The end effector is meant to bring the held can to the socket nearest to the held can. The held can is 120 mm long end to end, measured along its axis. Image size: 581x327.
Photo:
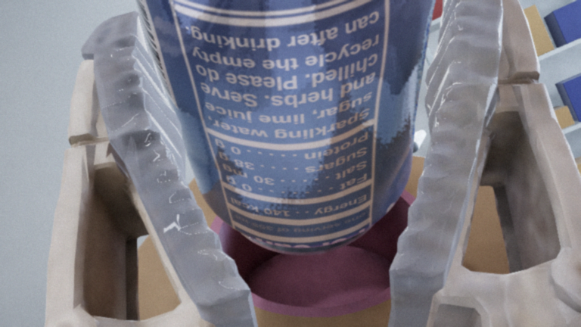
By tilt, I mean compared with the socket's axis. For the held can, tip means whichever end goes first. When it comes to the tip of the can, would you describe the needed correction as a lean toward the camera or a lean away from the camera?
Toward
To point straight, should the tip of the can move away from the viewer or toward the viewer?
toward
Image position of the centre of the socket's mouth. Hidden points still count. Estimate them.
x=318, y=231
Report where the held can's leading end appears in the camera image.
x=304, y=179
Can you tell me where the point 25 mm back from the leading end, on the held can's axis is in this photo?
x=299, y=130
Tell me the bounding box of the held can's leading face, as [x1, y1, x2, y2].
[219, 115, 390, 255]
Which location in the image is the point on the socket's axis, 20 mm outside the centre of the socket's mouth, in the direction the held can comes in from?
x=314, y=183
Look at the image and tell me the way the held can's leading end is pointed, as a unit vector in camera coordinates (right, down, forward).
[0.07, 0.59, 0.80]
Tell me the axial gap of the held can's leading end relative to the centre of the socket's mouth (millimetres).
22
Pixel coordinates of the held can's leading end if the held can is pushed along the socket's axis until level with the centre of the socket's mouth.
x=309, y=231
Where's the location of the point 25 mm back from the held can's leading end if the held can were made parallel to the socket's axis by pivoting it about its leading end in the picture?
x=297, y=112
